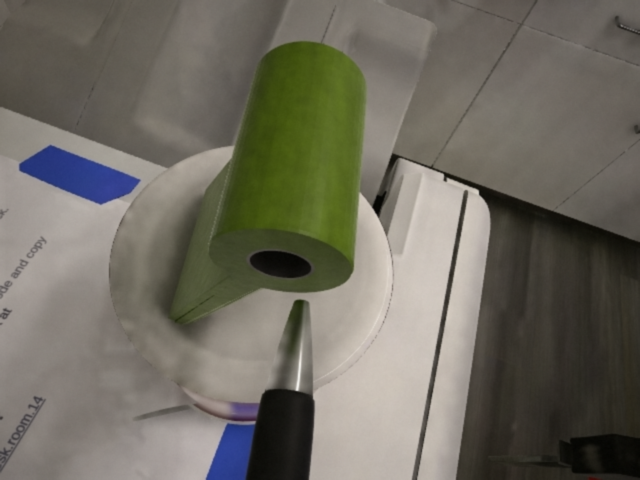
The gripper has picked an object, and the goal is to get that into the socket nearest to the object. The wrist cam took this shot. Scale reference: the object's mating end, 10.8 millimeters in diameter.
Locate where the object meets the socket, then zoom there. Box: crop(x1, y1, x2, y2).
crop(170, 180, 470, 480)
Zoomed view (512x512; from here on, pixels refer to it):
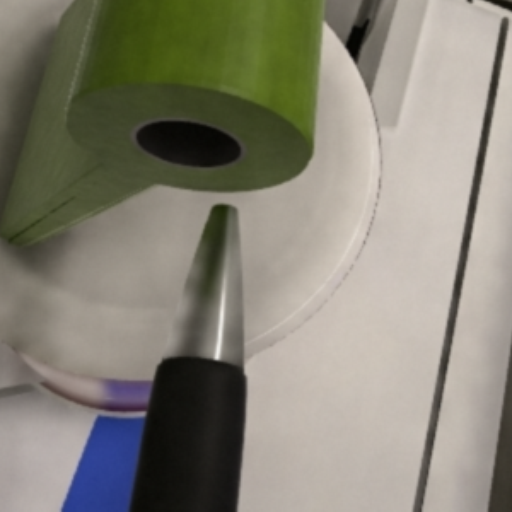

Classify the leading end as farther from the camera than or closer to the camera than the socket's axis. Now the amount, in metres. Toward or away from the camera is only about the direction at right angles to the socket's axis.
0.0112 m farther

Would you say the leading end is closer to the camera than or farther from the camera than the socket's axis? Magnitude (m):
0.0112 m farther

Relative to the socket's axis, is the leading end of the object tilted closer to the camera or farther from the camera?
farther

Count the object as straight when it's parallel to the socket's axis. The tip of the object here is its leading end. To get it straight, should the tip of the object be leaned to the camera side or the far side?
Lean it 4.2° to the camera side.

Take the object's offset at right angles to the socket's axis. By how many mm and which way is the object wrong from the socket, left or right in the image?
5.3 mm right

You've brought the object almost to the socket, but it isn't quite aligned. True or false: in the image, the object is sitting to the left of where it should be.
False

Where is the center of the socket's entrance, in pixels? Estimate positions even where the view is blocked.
(188, 145)

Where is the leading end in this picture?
(224, 209)

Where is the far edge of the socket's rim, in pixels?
(187, 165)

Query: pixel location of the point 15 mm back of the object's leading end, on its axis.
(208, 331)

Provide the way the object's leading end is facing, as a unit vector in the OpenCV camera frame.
[0.10, -0.83, 0.54]

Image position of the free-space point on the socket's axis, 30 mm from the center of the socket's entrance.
(138, 439)

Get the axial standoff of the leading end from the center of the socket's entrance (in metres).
0.0028

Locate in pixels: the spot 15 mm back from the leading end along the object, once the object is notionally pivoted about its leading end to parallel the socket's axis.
(207, 333)

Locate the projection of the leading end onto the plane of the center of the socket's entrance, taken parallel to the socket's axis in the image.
(227, 188)
